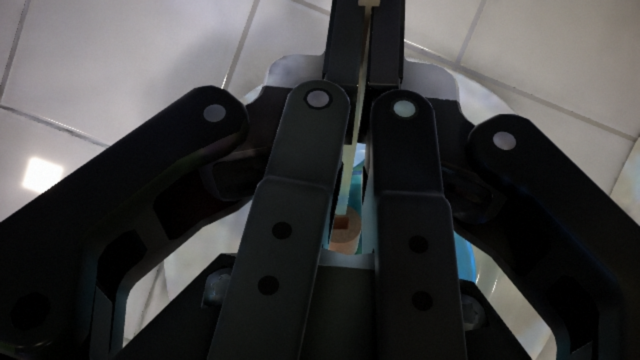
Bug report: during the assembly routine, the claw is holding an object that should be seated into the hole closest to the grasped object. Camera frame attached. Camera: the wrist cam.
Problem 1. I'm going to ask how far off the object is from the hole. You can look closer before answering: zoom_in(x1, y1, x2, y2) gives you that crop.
zoom_in(280, 150, 380, 250)
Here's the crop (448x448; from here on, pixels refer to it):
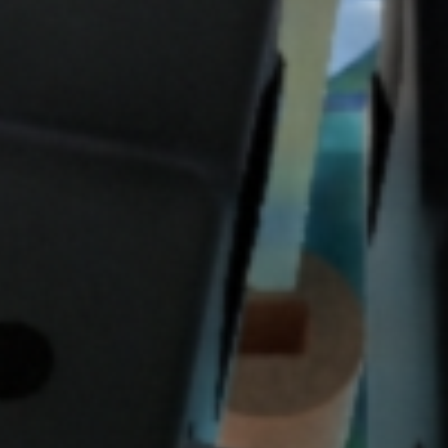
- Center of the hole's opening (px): [266, 328]
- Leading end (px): [272, 284]
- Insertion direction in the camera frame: [-0.03, 0.53, 0.85]
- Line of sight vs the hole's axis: 27°
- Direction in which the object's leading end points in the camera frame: [-0.01, 0.39, 0.92]
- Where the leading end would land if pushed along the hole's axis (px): [268, 312]
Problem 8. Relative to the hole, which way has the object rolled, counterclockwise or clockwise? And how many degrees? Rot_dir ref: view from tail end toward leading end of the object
Clockwise, 3°
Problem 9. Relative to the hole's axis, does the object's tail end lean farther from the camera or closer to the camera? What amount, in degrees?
Closer, 9°
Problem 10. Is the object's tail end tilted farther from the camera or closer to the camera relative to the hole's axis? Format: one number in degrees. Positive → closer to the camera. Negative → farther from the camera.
9
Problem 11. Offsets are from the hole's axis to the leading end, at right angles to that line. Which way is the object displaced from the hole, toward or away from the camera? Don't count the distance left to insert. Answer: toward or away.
away
